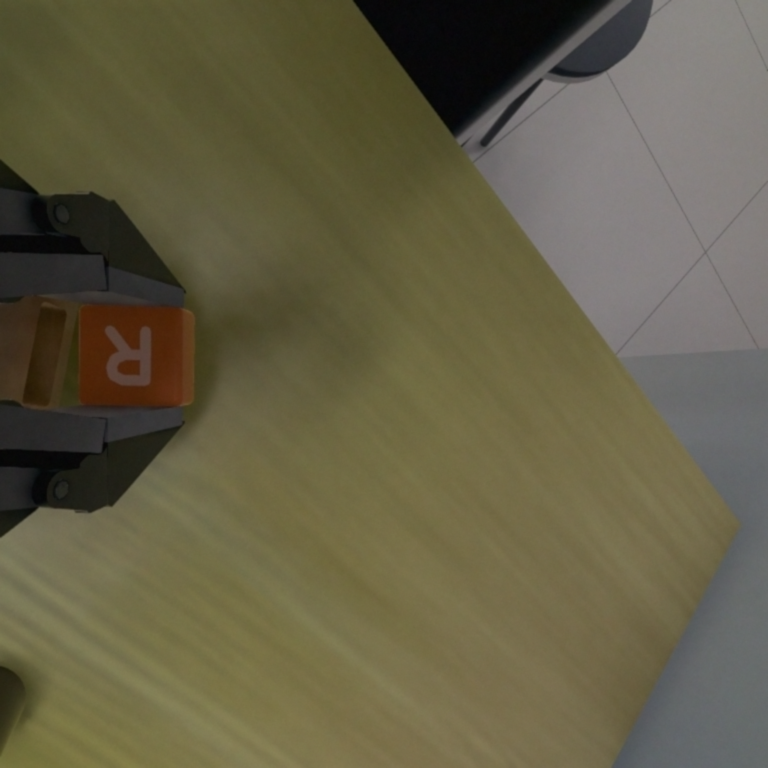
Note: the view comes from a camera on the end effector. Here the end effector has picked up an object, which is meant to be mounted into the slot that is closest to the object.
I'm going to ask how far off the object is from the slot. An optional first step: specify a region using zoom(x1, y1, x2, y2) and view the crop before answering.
zoom(0, 240, 250, 490)
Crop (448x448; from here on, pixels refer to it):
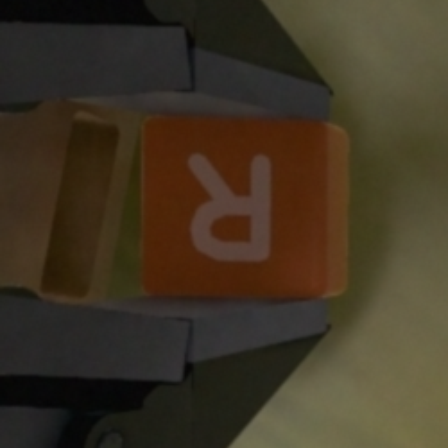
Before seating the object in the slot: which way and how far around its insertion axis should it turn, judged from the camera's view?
clockwise 4°
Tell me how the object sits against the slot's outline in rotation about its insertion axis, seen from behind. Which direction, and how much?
Counterclockwise, 4 degrees
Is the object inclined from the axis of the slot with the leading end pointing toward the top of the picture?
no
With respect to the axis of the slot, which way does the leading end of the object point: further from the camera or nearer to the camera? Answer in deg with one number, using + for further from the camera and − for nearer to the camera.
4
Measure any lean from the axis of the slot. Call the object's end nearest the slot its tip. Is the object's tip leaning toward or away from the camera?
It's leaning away from the camera.
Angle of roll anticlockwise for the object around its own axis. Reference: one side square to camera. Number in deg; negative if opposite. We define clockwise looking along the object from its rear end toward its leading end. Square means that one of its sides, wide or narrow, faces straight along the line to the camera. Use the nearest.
-2
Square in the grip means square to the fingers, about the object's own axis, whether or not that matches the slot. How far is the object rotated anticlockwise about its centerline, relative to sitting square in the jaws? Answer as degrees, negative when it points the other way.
-1
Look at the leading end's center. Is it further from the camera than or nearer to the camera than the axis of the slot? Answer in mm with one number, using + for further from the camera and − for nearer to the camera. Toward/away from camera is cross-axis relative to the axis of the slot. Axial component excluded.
-0.5
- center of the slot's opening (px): (81, 207)
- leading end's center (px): (158, 207)
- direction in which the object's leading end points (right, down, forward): [-1.00, -0.01, -0.06]
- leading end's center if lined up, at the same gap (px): (158, 219)
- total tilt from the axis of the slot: 9 deg
